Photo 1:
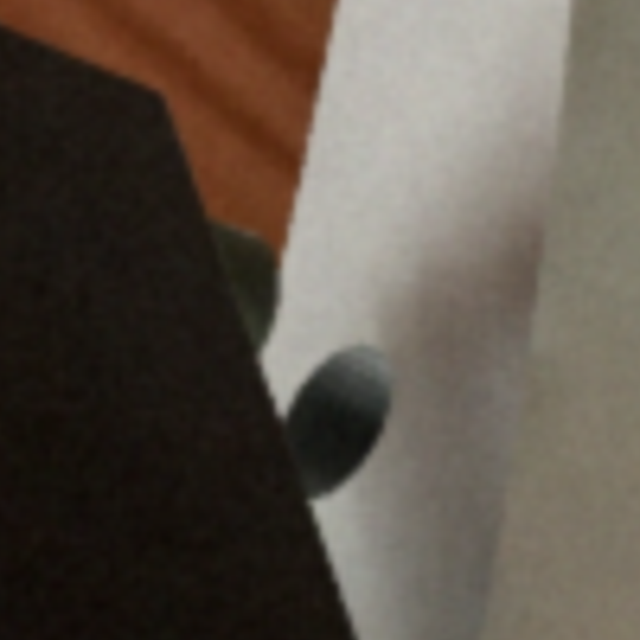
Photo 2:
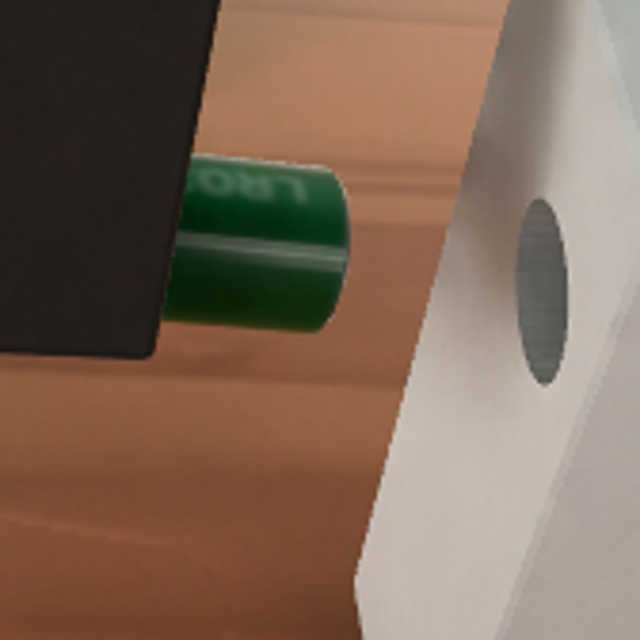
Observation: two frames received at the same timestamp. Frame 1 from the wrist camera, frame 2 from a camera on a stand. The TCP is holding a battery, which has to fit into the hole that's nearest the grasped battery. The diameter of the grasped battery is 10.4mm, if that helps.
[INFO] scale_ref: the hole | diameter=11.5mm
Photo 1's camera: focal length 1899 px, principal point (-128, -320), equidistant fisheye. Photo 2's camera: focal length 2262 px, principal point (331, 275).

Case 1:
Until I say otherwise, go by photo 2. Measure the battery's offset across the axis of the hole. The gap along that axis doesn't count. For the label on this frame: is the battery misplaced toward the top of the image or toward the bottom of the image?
Top
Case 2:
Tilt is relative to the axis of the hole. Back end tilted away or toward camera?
toward
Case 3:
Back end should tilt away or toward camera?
away
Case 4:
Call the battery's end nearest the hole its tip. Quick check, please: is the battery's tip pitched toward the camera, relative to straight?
No
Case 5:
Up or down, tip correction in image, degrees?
Up 6°
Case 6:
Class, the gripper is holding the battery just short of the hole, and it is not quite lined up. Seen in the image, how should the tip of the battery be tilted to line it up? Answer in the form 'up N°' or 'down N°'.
up 6°
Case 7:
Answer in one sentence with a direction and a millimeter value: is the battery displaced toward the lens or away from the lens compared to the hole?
It is displaced 4 mm away from the lens.
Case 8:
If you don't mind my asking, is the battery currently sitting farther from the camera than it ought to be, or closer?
farther
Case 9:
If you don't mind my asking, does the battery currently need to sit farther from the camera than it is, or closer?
closer
